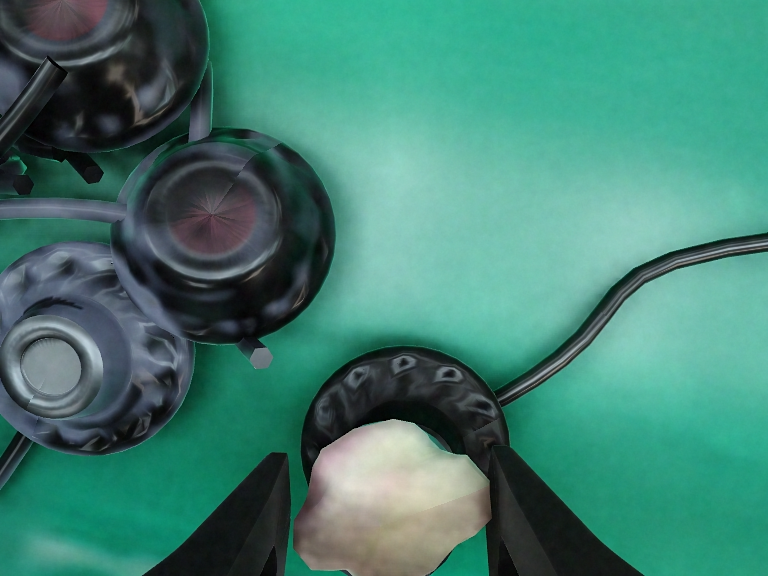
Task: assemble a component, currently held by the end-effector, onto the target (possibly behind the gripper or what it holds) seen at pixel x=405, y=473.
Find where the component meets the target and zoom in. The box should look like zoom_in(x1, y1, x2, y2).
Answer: zoom_in(280, 306, 550, 576)
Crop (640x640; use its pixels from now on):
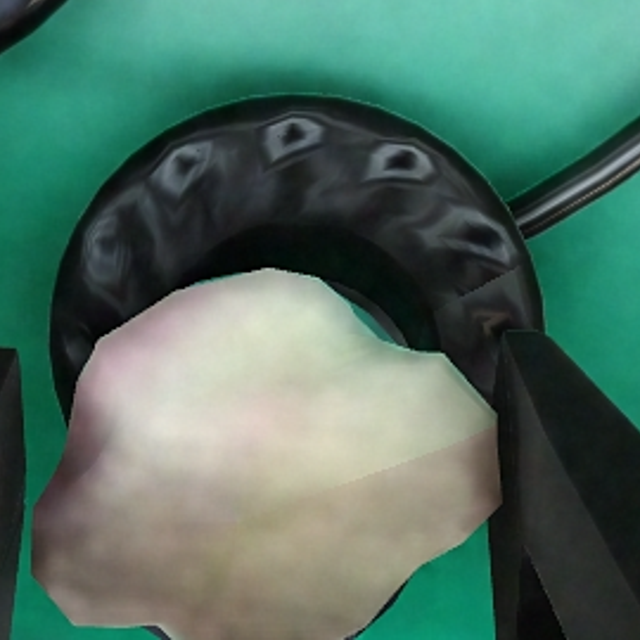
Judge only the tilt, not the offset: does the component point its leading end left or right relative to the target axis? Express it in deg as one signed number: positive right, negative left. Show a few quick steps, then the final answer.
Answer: Leading end at (256, 445)
10 mm back along its center line: (254, 493)
If it were straight, that would be at (254, 508)
The difference has a component of 0.4 px left
At about 15.22 px/mm, that's 0.4 / 15.22 = 0.0 mm
Its tail end leans asin(0.0 / 10) = 0° that way
Answer: 0
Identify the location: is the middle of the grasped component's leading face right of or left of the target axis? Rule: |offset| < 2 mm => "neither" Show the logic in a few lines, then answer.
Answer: Leading end at (256, 445), target at (298, 396)
Gap along the axis ≈ 4.4 mm
Pushed straight on, it lands at (257, 421)
Its miss has a component of 40.8 px left
Scale that way ≈ 13.44 px/mm
Offset = 40.8 / 13.44 = 3.0 mm
Answer: left
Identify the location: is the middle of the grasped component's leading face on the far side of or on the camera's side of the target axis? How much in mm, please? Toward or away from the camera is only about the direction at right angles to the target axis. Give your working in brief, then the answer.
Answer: Leading end at (256, 445), target at (298, 396)
Gap along the axis ≈ 4.4 mm
Pushed straight on, it lands at (257, 421)
Its miss has a component of 25.4 px away from the camera
Scale that way ≈ 12.93 px/mm
Offset = 25.4 / 12.93 = 2.0 mm
Answer: far side, 2.0 mm
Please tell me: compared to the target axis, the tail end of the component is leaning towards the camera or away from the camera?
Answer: towards
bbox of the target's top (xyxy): [174, 275, 421, 515]
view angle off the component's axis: 17 deg
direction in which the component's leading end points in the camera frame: [0.02, -0.01, 1.00]
